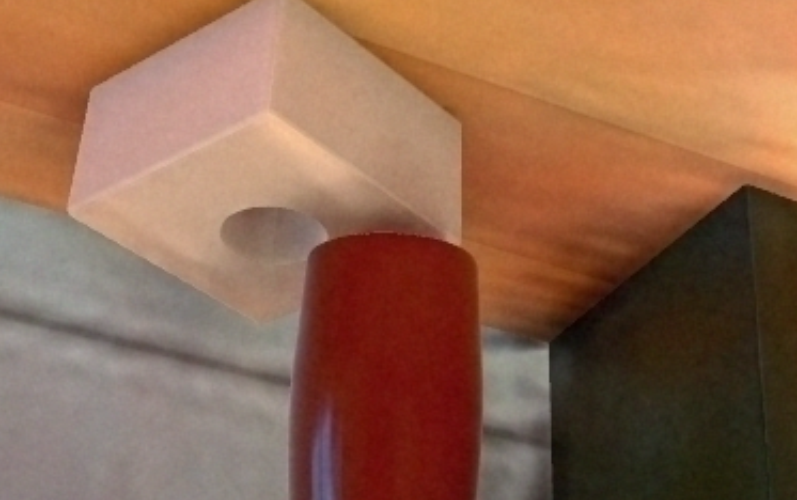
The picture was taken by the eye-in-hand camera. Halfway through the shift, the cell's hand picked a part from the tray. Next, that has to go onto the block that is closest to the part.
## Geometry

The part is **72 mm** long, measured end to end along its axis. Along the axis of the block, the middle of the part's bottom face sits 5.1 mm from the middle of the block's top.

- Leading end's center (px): [392, 261]
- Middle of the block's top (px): [264, 232]
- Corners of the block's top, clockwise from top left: [61, 214], [268, 112], [464, 249], [261, 328]
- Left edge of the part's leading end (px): [305, 255]
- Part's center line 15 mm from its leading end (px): [385, 410]
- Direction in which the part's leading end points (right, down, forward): [0.04, -0.89, 0.46]
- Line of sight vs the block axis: 58°
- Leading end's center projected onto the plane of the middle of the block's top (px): [394, 217]
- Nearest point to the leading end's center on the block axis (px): [260, 275]
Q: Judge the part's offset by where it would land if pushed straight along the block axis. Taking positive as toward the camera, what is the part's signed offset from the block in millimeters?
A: +4.6 mm
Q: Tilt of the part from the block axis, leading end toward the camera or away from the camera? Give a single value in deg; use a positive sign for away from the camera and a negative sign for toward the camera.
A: -11
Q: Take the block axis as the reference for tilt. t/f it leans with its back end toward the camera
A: false
